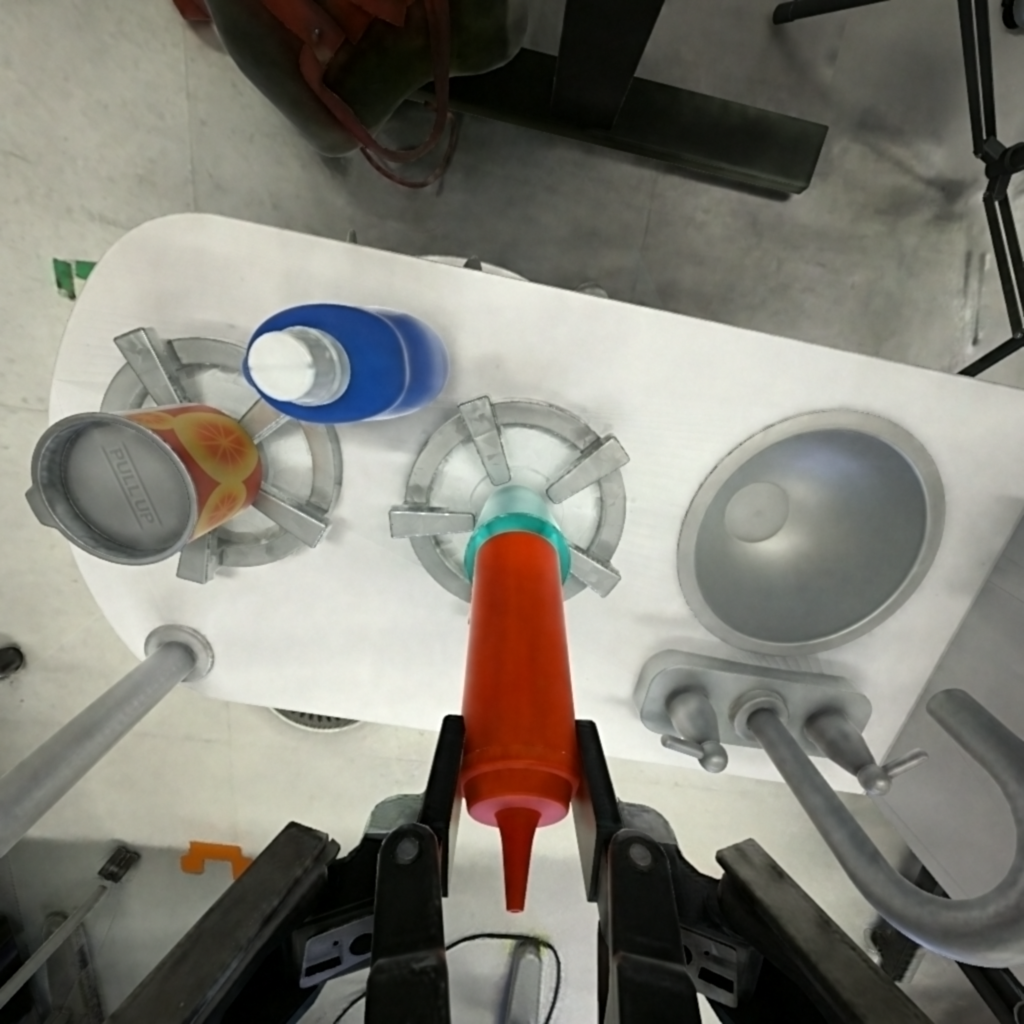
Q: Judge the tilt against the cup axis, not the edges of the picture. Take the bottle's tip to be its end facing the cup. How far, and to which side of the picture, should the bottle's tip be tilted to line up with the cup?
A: 2° to the left

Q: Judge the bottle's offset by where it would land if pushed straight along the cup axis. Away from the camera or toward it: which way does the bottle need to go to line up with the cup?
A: away

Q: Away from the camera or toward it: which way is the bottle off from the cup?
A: toward

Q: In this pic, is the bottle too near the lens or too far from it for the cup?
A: Too near

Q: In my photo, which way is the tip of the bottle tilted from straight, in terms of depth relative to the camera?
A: Toward the camera

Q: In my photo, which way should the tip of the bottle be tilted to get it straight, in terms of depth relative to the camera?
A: Away from the camera
